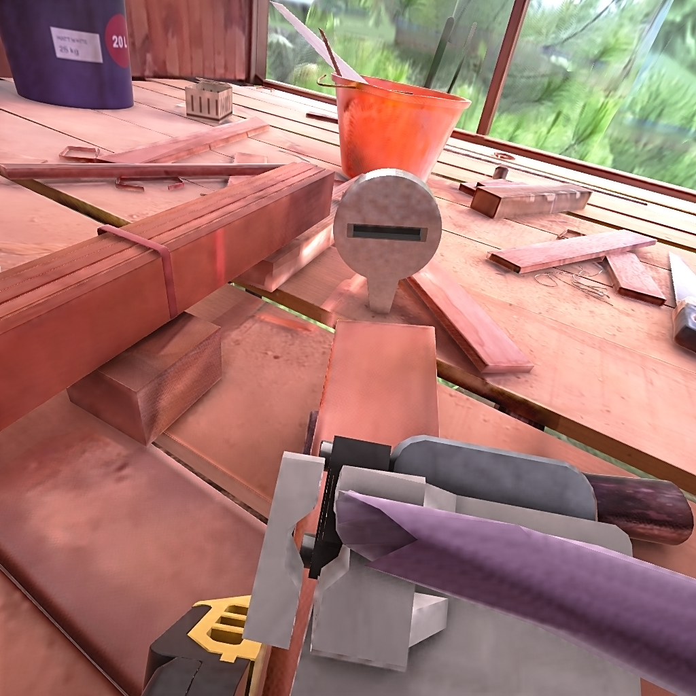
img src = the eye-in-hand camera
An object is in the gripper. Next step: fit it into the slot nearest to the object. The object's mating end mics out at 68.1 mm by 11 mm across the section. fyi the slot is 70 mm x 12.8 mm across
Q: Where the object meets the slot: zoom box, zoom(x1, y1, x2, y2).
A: zoom(230, 170, 540, 480)
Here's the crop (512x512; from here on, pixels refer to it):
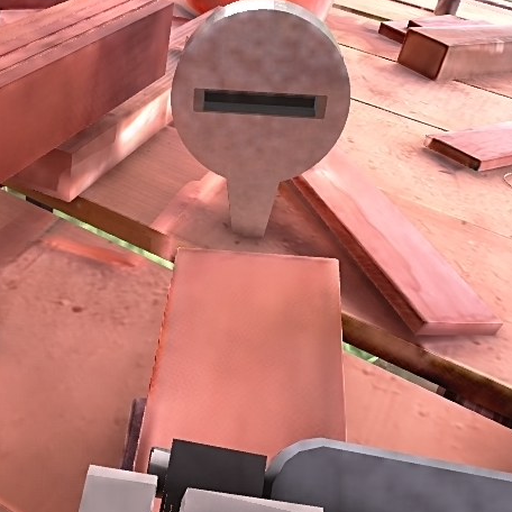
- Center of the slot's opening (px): (259, 103)
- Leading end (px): (256, 261)
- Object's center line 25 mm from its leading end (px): (254, 300)
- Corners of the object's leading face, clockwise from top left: (177, 245), (338, 257), (334, 278), (177, 265)
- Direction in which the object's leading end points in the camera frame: [0.10, -0.65, 0.75]
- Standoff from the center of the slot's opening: 162.6 mm
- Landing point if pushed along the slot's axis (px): (259, 119)
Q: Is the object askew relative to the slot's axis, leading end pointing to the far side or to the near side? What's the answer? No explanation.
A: Near side
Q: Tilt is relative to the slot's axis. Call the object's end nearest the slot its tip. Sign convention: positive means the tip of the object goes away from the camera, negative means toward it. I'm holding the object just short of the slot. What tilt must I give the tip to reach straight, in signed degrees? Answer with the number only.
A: 5.0
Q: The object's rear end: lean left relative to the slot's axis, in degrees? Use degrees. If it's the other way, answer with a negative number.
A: +0.9
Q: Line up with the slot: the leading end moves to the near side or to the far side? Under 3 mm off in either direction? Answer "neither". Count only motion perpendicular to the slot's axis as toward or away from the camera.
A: Near side
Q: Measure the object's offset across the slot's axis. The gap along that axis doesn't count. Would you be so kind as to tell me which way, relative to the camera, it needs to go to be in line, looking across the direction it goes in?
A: Toward the camera
